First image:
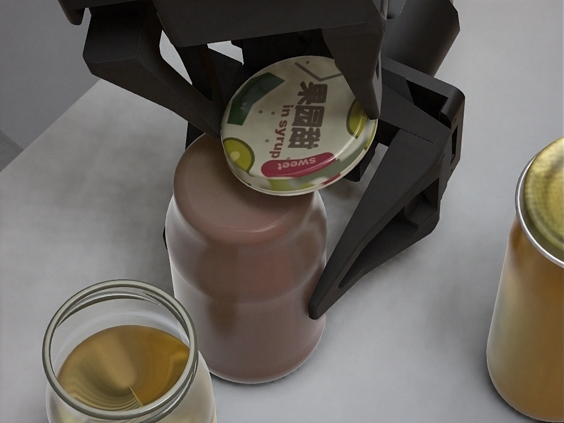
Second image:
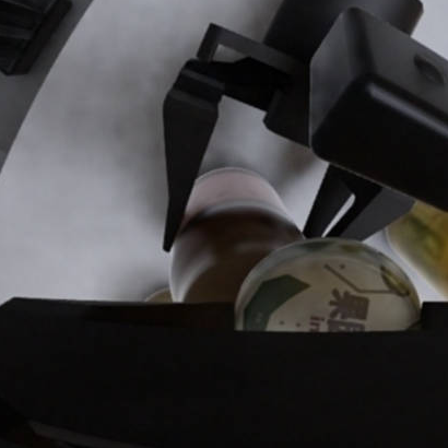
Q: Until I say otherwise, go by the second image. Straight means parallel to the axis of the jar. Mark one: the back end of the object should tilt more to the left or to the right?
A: right
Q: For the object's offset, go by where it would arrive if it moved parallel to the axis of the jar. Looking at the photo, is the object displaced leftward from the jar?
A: No
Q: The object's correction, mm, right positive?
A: -22.7 mm
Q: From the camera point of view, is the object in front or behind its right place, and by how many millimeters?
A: In front, 3.9 mm
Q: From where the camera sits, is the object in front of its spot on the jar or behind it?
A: in front
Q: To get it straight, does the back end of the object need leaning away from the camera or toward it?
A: Away from the camera
